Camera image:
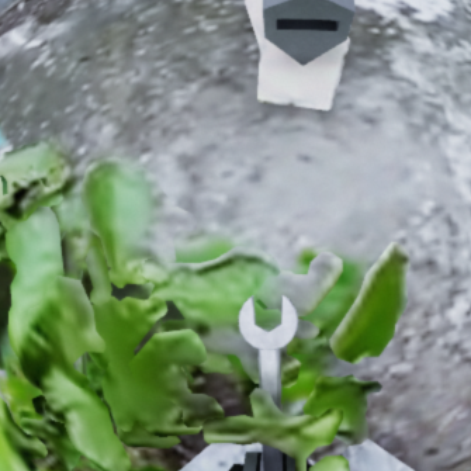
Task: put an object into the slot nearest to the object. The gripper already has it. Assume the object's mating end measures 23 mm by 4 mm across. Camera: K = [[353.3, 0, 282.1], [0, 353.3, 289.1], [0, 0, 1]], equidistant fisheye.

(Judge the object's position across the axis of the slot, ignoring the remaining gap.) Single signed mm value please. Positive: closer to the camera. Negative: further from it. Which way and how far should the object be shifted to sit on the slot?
4
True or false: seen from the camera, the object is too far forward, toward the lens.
False
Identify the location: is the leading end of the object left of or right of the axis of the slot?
left
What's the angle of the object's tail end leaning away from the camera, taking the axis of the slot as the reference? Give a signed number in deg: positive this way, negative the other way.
0.0
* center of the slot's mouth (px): (307, 24)
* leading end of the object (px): (267, 294)
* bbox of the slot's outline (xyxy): [276, 19, 340, 31]
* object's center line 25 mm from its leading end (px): (269, 358)
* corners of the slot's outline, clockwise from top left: (276, 19), (340, 20), (337, 31), (276, 29)
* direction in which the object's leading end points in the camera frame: [-0.02, -1.00, -0.06]
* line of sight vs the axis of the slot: 50.7°
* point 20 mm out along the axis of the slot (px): (309, 59)
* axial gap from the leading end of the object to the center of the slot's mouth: 116 mm
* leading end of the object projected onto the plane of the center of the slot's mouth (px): (267, 30)
